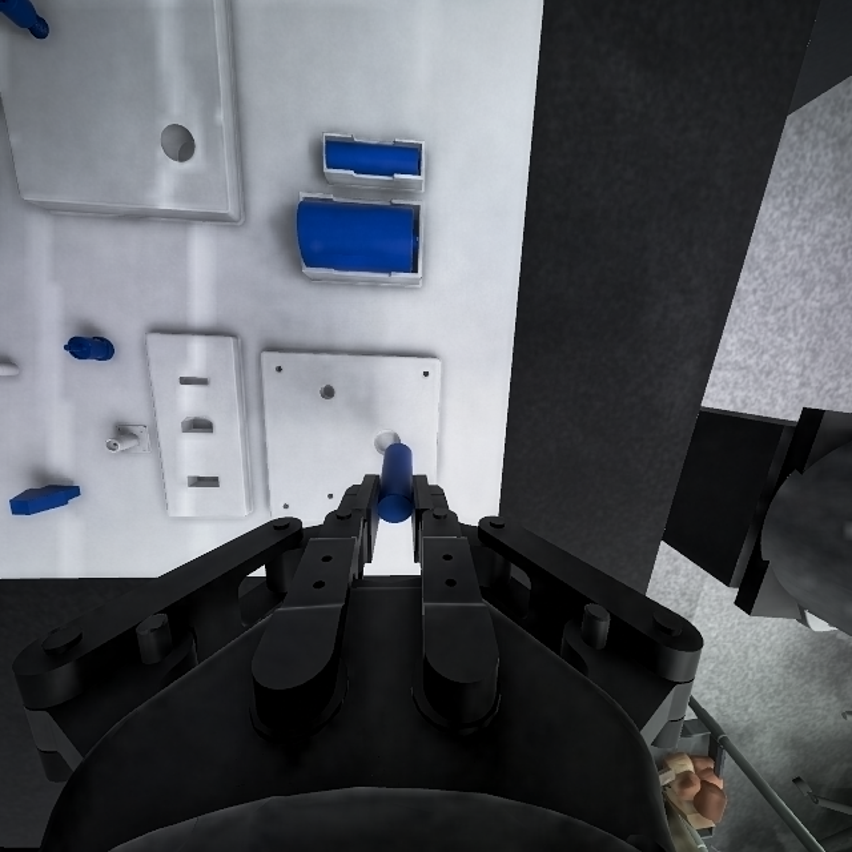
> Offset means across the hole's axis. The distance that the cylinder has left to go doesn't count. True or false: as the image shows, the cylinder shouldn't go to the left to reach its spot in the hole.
False
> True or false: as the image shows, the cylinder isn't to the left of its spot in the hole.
True
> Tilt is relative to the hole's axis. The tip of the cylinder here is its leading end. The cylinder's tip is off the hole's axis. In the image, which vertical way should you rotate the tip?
Down
